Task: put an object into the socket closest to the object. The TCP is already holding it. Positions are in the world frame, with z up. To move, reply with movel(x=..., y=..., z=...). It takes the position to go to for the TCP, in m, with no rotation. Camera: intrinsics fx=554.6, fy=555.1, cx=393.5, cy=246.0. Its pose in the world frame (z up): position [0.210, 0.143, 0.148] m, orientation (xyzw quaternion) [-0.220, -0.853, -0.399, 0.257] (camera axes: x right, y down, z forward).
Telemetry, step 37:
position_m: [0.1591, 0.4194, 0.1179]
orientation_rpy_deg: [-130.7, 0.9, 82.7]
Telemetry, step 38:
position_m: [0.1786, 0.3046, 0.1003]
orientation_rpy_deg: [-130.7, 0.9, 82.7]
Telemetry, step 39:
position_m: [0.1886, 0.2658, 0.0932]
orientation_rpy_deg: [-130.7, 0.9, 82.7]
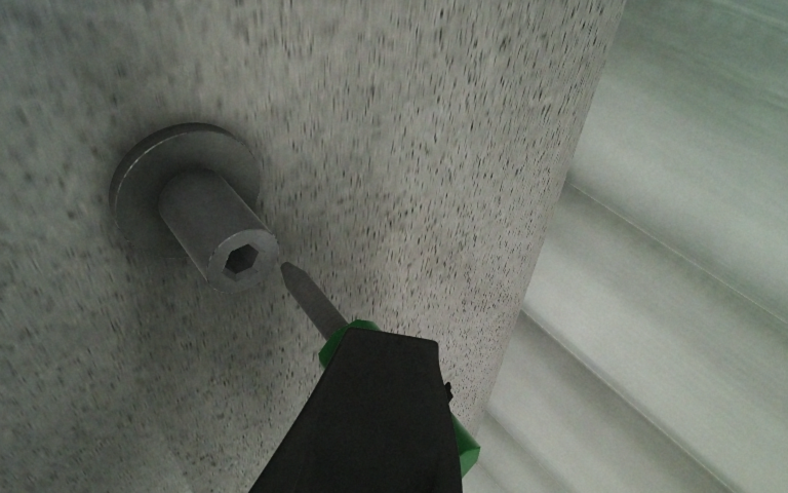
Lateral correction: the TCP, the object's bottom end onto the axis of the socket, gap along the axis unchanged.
movel(x=0.1969, y=0.2628, z=0.0932)
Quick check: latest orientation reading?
[-130.7, 0.9, 82.7]
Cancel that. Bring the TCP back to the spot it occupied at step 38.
movel(x=0.1786, y=0.3046, z=0.1003)
